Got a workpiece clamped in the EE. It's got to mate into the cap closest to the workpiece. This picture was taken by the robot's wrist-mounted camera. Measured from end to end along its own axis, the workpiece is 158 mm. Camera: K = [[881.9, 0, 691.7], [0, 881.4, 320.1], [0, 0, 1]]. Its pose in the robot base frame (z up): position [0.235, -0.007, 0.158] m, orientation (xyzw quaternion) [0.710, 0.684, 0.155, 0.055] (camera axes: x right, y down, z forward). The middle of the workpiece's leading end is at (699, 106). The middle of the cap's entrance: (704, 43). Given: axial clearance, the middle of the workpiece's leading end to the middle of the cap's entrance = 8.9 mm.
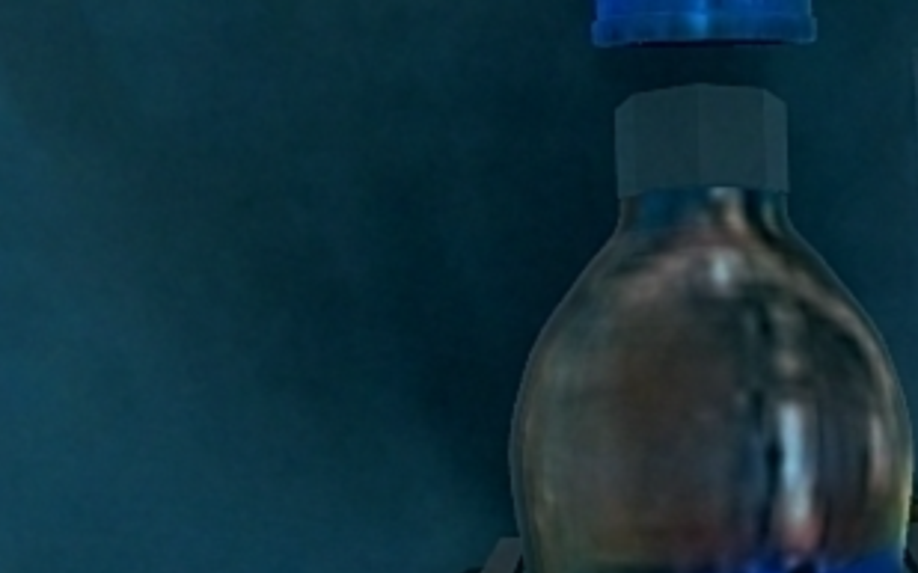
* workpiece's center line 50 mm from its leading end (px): (710, 435)
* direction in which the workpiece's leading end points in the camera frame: [-0.03, -1.00, 0.00]
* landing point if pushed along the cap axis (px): (698, 45)
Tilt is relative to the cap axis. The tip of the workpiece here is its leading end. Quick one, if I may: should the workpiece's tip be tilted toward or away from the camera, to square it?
Toward
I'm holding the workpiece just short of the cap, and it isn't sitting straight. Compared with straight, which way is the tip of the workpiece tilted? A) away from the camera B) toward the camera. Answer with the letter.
A
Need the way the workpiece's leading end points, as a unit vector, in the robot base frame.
[-0.95, 0.03, -0.30]
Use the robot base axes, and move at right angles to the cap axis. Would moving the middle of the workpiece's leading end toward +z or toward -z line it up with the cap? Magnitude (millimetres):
Can't tell exactly from this view: probably between 1 mm +z and 13 mm +z. A closer look or another angle would help.
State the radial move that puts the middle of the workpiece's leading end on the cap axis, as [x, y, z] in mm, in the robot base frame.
[-0.2, -0.3, 6.9]
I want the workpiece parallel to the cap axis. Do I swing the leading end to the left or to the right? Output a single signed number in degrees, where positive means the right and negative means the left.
+0.9
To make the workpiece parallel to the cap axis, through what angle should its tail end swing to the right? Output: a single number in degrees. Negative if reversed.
-0.9
